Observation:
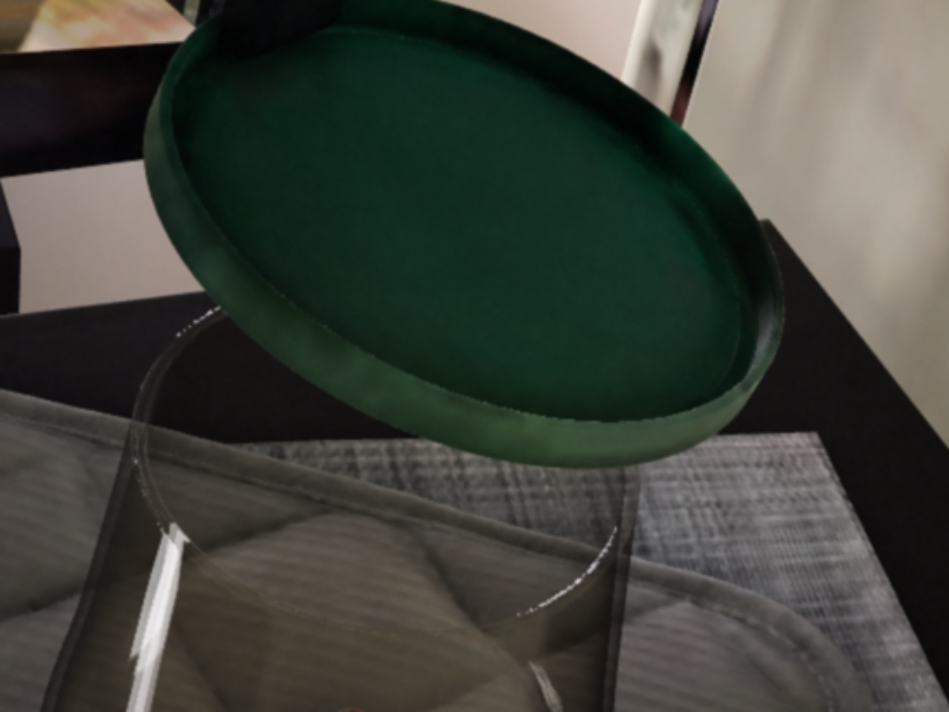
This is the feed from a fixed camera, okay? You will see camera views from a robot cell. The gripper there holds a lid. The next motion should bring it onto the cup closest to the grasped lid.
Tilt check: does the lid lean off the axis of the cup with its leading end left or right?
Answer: Left
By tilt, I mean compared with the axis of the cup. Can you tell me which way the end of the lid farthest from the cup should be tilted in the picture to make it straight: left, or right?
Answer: Left
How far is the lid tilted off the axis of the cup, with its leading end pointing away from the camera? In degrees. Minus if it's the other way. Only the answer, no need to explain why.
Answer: -2
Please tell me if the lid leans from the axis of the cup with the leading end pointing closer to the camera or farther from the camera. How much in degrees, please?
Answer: 2° closer
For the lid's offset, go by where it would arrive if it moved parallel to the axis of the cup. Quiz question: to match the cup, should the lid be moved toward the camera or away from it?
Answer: Toward it
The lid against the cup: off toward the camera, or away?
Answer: away
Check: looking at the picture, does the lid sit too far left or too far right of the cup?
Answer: Too far right
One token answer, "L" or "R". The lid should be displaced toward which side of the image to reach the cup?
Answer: L
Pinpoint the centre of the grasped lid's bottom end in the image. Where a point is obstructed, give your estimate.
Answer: (468, 222)
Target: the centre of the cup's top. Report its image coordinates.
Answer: (391, 438)
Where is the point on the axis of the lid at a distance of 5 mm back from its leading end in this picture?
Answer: (482, 194)
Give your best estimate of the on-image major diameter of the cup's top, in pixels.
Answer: 518
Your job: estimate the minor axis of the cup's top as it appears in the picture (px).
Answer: 364
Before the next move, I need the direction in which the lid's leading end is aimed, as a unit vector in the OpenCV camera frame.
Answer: [-0.40, 0.74, 0.54]
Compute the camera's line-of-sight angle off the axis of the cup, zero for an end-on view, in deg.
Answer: 46
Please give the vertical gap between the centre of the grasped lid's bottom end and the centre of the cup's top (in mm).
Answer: 23.7
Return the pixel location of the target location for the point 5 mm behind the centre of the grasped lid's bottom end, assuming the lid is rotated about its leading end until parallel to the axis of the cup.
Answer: (474, 193)
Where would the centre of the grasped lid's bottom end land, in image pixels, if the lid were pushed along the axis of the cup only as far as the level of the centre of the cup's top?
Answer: (441, 349)
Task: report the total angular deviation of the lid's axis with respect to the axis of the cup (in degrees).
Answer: 13
